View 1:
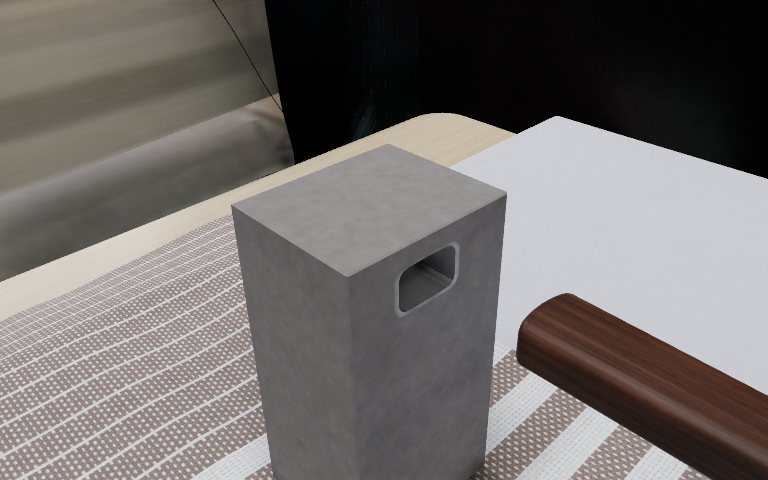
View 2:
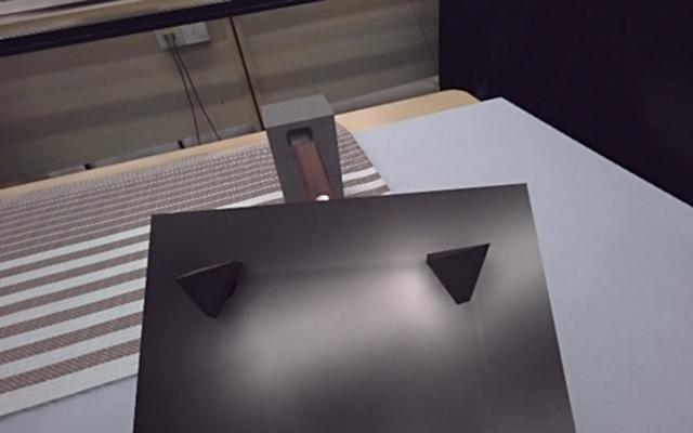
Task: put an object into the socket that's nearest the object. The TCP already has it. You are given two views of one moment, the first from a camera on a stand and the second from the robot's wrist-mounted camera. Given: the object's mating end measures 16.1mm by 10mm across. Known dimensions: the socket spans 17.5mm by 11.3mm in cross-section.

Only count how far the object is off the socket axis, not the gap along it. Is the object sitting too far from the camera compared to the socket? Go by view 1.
No
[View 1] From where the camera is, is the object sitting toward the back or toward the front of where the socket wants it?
front
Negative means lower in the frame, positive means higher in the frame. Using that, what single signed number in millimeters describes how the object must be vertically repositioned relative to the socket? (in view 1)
-2.6 mm
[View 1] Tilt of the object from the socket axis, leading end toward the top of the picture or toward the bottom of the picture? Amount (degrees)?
0.8 degrees up
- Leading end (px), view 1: (535, 322)
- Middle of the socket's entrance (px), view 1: (427, 278)
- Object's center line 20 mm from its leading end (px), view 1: (633, 377)
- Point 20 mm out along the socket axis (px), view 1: (501, 319)
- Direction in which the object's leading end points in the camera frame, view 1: [-0.67, -0.38, 0.63]
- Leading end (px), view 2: (304, 149)
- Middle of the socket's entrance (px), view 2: (300, 136)
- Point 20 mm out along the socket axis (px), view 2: (304, 149)
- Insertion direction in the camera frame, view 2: [-0.26, -0.61, 0.75]
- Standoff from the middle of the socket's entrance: 28.3 mm
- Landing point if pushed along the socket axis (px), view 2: (298, 130)
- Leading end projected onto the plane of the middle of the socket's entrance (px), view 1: (426, 263)
